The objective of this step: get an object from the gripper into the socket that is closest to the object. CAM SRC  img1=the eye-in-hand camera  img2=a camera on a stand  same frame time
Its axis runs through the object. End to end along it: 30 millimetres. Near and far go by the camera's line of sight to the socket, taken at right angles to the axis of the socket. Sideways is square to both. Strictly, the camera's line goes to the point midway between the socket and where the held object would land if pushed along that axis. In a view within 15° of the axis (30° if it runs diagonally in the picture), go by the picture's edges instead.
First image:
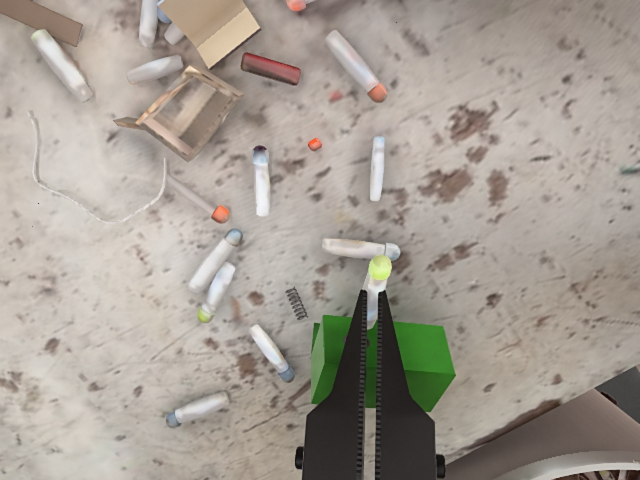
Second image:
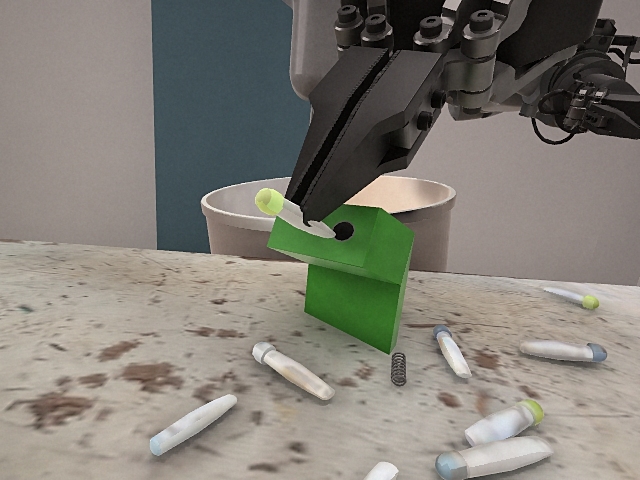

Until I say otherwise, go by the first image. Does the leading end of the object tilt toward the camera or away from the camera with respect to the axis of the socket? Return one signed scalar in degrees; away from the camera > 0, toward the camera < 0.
2

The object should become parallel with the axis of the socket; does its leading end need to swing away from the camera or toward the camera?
toward

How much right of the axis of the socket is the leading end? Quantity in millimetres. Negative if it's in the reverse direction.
0.5

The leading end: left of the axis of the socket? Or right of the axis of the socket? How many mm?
0.5 mm right

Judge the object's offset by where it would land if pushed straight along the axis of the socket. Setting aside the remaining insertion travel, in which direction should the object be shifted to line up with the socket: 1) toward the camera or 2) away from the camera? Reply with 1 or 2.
1

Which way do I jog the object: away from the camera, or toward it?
toward
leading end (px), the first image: (363,327)
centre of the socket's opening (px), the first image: (356,341)
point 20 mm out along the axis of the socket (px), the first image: (373,299)
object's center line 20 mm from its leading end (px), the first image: (375,284)
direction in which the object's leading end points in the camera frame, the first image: [-0.09, 0.72, 0.69]
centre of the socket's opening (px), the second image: (342,231)
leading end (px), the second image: (328,234)
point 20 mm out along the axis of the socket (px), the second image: (299,206)
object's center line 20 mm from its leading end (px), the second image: (287,210)
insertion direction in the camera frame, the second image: [0.59, 0.29, 0.75]
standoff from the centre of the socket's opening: 3.7 mm
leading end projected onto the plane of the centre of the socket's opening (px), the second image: (336,238)
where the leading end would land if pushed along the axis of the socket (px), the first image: (361,335)
